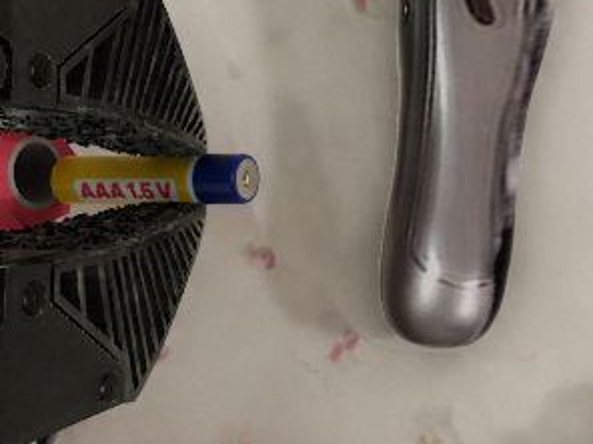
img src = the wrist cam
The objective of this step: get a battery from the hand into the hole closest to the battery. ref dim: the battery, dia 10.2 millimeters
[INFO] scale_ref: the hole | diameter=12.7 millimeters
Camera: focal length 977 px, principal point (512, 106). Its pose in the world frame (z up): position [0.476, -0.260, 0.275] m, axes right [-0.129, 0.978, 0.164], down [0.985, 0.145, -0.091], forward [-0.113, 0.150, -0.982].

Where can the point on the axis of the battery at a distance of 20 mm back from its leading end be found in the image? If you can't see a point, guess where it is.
(146, 179)

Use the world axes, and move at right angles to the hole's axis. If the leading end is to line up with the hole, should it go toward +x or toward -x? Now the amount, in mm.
1.3 mm -x

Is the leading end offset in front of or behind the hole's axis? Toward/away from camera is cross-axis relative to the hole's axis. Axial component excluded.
behind

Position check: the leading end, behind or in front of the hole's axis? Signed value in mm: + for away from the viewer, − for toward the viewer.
3.7

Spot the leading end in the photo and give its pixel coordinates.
(66, 179)

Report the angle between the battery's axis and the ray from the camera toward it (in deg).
49

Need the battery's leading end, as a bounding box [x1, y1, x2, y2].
[48, 155, 83, 204]

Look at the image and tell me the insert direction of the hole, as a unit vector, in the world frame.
[0.18, -0.88, -0.44]

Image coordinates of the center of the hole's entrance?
(37, 173)

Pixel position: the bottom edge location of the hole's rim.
(39, 203)

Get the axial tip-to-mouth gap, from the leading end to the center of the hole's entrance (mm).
3.9

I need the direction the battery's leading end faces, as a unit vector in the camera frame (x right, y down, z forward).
[-0.96, 0.03, 0.29]

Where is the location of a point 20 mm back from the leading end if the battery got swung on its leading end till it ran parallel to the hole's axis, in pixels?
(146, 173)

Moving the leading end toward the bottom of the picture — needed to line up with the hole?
no

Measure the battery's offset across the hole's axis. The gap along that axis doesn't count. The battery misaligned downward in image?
Yes

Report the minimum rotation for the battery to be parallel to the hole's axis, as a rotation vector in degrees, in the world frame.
[0, -1, 3]

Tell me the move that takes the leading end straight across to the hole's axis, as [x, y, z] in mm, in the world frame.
[-1.3, -2.0, 3.4]

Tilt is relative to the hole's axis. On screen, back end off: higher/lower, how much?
Lower, 3°

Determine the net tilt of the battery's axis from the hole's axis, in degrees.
3
